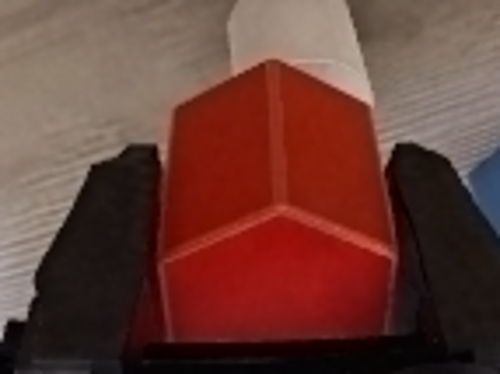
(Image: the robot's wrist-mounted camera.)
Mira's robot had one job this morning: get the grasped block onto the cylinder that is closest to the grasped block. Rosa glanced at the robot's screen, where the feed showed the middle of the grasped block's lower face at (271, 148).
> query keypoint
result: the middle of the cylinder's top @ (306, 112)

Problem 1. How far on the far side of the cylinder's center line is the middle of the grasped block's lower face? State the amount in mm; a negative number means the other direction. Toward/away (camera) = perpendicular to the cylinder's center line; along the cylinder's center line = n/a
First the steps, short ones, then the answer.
Leading end at (271, 148), cylinder at (306, 112)
Gap along the axis ≈ 10.5 mm
Pushed straight on, it lands at (266, 111)
Its miss has a component of 8.3 px toward the camera
Scale that way ≈ 3.41 px/mm
Offset = 8.3 / 3.41 = 2.4 mm
Answer: -2.4
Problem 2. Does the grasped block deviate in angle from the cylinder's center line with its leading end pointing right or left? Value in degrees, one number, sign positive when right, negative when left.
4
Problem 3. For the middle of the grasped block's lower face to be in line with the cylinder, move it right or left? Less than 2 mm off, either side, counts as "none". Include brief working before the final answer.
Leading end at (271, 148), cylinder at (306, 112)
Gap along the axis ≈ 10.5 mm
Pushed straight on, it lands at (266, 111)
Its miss has a component of 39.4 px left
Scale that way ≈ 4.83 px/mm
Offset = 39.4 / 4.83 = 8.2 mm
Answer: right
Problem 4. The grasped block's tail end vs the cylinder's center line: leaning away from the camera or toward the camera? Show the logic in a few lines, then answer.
Leading end at (271, 148)
30 mm back along its center line: (277, 260)
If it were straight, that would be at (290, 273)
The difference has a component of 12.7 px toward the camera
At about 3.27 px/mm, that's 12.7 / 3.27 = 3.9 mm
Its tail end leans asin(3.9 / 30) = 7° that way, so its leading end points away from the camera
Answer: toward
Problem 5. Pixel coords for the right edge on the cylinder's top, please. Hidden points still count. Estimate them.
(374, 100)
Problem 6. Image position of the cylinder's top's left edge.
(238, 124)
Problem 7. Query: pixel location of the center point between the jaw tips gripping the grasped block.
(273, 192)
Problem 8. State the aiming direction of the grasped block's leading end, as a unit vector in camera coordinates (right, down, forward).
[-0.04, -0.58, 0.81]
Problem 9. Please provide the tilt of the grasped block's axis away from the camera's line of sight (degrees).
40°
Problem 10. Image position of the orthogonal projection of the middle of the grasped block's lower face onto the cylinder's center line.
(313, 149)
